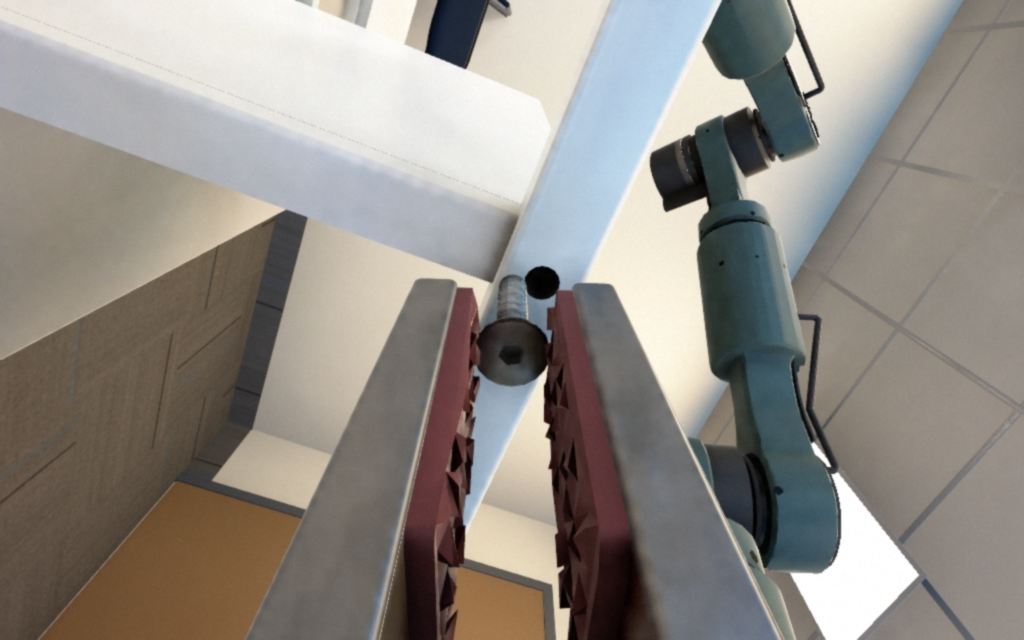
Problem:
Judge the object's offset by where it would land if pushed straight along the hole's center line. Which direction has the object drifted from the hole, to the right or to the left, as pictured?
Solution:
It has drifted to the left.
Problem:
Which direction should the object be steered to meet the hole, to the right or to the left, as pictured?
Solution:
It should be steered to the right.
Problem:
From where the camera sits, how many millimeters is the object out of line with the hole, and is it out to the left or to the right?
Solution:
5.2 mm, to the left
